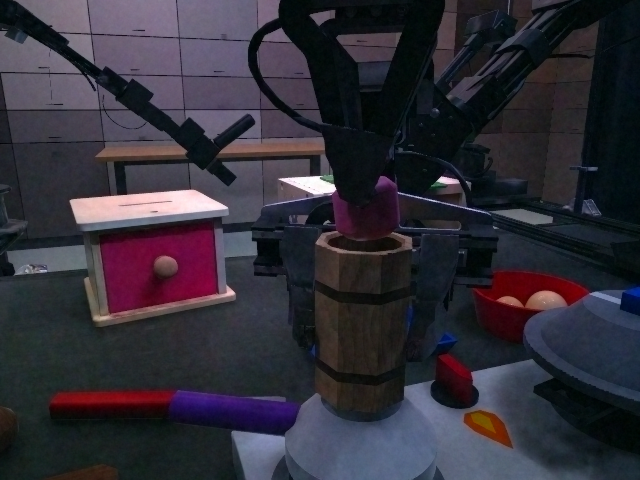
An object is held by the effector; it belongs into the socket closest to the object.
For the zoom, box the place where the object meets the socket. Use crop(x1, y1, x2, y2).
crop(290, 140, 470, 320)
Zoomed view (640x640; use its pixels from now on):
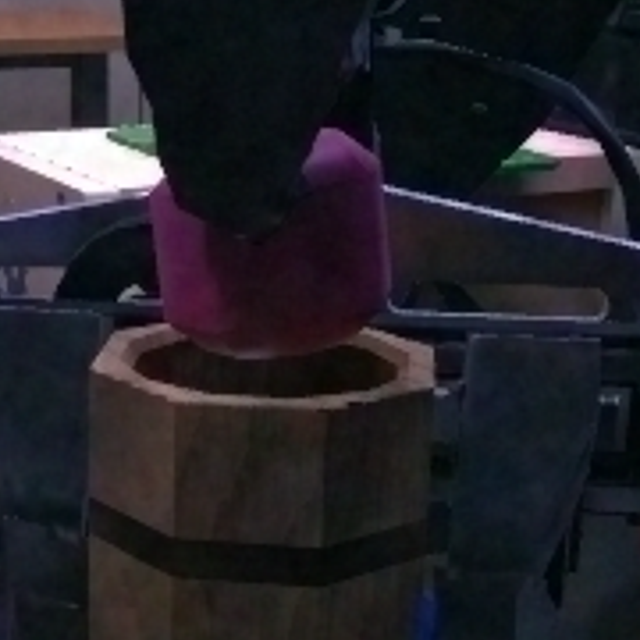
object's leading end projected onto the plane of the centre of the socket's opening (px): x=281, y=359
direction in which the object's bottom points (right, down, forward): [0.12, 0.97, 0.23]
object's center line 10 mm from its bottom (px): x=274, y=260
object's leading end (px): x=282, y=339
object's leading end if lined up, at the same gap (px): x=267, y=337

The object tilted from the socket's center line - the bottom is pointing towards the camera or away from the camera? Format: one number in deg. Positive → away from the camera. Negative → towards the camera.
-1.1
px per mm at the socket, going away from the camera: 2.1
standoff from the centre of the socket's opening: 2.7 mm
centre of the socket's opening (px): x=267, y=357
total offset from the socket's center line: 2.0 mm
